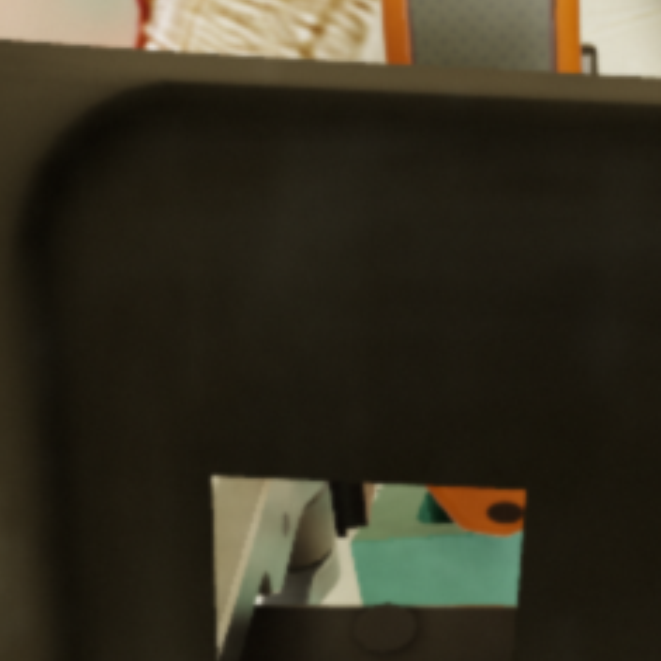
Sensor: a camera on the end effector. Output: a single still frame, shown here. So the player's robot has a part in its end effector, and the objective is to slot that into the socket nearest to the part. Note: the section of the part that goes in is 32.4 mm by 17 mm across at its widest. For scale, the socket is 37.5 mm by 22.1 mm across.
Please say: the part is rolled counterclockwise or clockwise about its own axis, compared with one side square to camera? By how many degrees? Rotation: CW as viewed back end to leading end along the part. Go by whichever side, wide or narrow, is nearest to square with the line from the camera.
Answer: Clockwise, 5°
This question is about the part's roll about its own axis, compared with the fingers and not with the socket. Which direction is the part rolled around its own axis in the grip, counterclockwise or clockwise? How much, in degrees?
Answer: Clockwise, 4°
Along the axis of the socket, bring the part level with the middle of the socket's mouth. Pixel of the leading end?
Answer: (500, 537)
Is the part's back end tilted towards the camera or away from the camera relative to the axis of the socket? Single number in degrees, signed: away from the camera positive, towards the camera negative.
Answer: -11
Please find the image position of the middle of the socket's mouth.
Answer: (503, 497)
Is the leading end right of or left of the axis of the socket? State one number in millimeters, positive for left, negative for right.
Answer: +1.8
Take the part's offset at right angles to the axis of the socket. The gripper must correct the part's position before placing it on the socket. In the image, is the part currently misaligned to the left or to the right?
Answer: To the left
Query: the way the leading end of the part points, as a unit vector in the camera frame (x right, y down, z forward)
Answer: [0.06, 0.87, 0.50]
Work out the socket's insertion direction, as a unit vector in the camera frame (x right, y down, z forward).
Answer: [0.15, 0.94, 0.32]
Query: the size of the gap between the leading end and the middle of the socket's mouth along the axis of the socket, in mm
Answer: 4.0 mm
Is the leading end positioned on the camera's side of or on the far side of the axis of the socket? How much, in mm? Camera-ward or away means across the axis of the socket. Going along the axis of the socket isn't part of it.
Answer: Camera's side, 19.5 mm
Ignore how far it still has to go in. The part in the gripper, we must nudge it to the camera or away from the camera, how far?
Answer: Away from the camera, 19.5 mm.
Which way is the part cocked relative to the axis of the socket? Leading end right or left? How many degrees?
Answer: Left, 5°
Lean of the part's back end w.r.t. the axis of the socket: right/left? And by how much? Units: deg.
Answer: Right, 5°
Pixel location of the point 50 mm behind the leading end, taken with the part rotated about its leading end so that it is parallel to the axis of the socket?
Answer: (461, 277)
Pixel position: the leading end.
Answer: (497, 519)
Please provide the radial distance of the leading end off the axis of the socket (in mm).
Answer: 19.5 mm
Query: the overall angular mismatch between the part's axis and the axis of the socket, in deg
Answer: 12°
